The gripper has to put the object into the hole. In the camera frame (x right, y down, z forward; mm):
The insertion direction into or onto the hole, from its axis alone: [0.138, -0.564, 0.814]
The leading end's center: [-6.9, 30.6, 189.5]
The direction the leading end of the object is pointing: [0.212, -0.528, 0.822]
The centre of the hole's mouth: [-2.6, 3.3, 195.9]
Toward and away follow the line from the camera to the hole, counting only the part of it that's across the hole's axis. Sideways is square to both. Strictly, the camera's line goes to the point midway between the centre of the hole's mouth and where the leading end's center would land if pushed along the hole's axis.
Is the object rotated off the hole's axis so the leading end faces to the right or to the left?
Right
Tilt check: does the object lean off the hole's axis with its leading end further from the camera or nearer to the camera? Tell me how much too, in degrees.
Further, 1°
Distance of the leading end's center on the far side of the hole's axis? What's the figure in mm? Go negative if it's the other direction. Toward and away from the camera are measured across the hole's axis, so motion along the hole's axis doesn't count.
18.7
